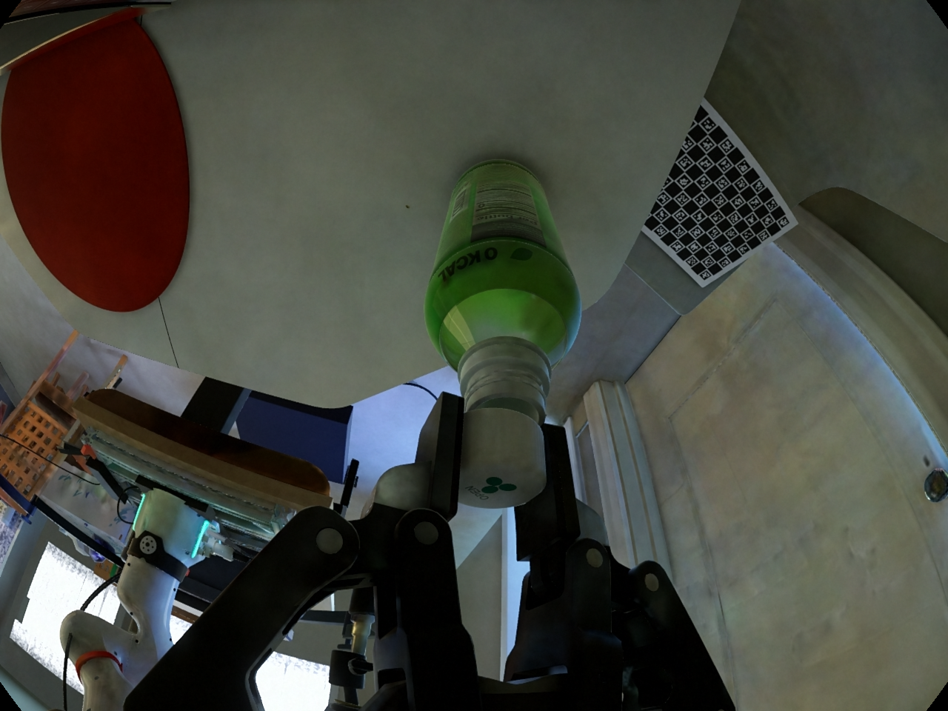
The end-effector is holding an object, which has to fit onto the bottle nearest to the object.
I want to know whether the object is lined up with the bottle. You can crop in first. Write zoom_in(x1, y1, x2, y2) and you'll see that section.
zoom_in(390, 340, 600, 550)
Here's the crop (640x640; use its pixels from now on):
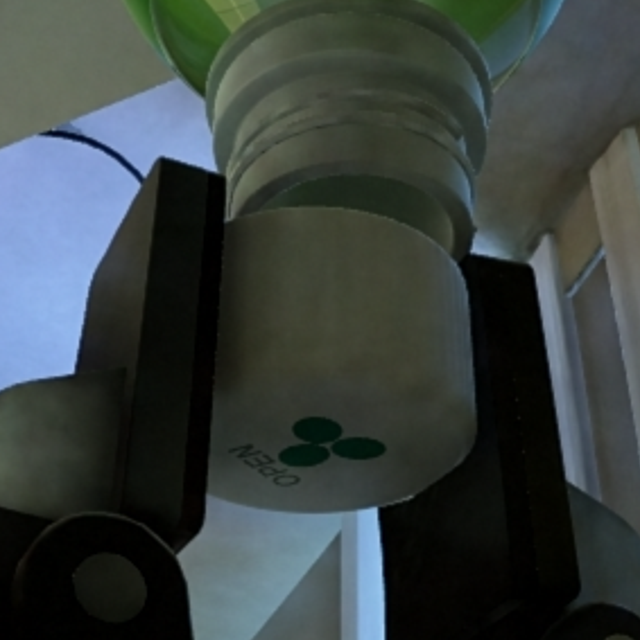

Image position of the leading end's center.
[312, 295]

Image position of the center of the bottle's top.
[352, 244]

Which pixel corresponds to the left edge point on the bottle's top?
[228, 245]

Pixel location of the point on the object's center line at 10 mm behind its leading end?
[311, 383]

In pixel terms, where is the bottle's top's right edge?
[475, 242]

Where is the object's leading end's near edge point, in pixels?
[310, 199]

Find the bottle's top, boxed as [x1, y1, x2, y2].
[229, 160, 475, 317]

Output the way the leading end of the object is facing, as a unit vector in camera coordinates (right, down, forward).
[0.04, -0.69, 0.72]

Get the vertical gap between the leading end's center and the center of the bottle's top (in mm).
6.7

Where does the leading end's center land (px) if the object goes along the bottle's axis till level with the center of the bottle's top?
[313, 243]

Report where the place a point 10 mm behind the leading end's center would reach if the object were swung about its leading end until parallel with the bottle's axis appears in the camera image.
[311, 380]

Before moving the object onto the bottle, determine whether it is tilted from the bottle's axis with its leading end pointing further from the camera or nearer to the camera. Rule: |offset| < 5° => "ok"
ok

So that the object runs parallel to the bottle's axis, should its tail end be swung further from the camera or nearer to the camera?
Nearer

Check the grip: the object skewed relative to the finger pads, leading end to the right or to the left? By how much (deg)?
0°

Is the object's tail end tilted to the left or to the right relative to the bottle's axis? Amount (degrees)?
0°
